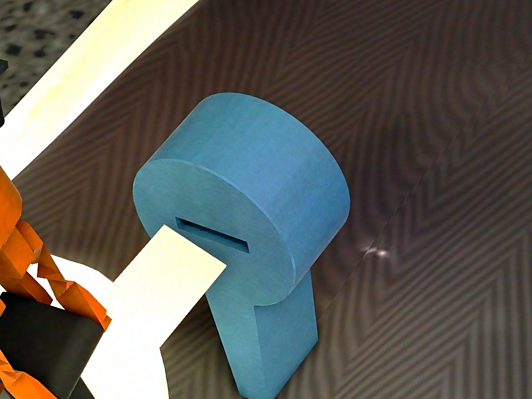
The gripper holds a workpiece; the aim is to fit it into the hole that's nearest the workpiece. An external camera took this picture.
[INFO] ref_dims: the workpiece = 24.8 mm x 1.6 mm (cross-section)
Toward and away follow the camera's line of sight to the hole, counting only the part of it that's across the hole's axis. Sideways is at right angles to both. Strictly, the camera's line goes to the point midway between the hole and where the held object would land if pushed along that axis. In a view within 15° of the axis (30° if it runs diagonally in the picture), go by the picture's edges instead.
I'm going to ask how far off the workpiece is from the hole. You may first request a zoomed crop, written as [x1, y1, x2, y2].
[80, 139, 340, 399]
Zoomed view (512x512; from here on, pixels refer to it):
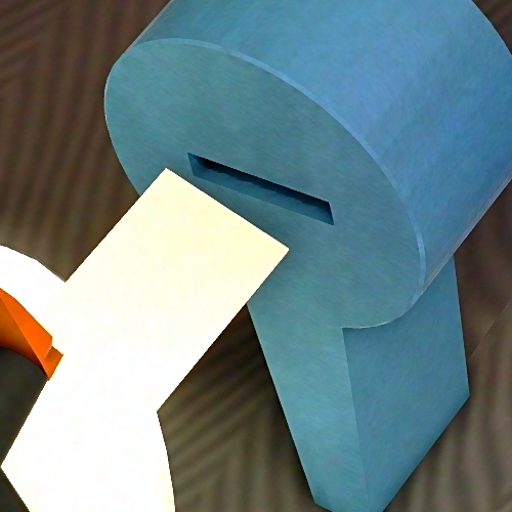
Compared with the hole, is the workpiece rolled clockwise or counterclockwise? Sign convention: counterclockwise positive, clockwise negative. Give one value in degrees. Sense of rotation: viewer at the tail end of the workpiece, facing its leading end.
-24
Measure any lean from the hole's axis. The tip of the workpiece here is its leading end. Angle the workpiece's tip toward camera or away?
toward
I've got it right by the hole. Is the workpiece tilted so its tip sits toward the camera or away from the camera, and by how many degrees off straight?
Tip away from the camera, 7°
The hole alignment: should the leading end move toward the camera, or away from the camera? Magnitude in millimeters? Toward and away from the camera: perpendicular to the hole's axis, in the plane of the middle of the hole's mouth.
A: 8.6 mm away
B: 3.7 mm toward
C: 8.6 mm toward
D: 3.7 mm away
B
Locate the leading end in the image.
[226, 209]
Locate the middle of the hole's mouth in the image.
[260, 188]
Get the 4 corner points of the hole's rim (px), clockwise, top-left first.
[187, 151], [329, 202], [334, 226], [193, 175]
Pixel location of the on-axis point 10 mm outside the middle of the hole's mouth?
[227, 228]
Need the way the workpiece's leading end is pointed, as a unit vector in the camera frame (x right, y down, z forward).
[0.49, -0.59, 0.65]
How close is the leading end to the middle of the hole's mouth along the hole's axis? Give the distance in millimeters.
5.1 mm
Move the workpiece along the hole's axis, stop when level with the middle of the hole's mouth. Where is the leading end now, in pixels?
[243, 189]
